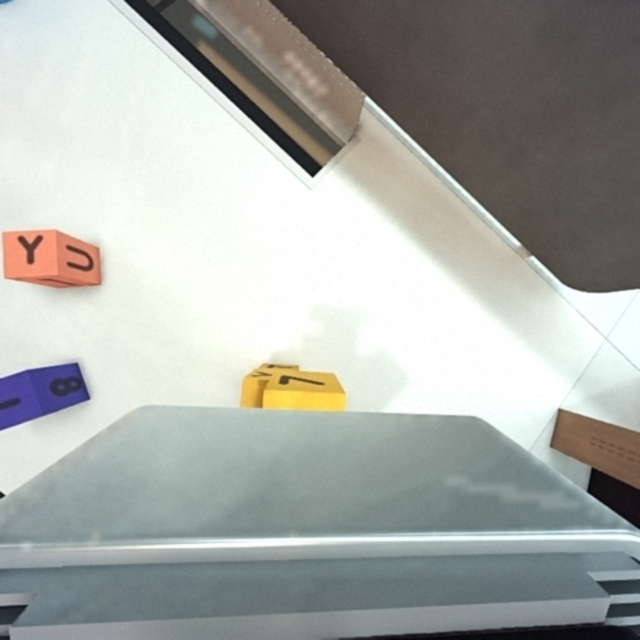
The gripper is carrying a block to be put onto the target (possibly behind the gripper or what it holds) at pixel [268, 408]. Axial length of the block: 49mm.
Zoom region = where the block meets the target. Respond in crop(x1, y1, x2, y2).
crop(190, 300, 380, 490)
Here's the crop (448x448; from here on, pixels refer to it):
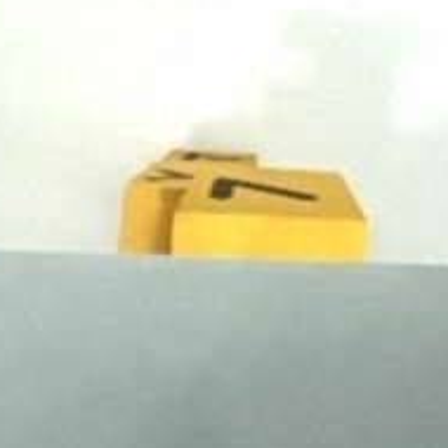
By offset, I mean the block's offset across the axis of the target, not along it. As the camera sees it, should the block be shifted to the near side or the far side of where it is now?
the far side
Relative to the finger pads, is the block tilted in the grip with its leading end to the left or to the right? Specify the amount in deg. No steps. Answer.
1° right
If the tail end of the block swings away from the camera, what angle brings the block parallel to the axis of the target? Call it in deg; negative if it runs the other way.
-3
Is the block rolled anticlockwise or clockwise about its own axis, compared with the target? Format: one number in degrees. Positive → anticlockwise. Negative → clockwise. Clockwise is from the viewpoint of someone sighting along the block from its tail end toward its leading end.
1
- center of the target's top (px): (184, 254)
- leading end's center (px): (266, 237)
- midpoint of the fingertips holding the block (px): (266, 256)
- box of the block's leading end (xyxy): [189, 163, 340, 310]
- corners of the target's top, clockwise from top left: (124, 184), (256, 192), (243, 324), (109, 319)
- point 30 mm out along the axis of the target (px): (170, 289)
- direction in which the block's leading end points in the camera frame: [-0.08, 0.00, 1.00]
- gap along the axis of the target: 17.3 mm
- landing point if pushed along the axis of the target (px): (265, 222)
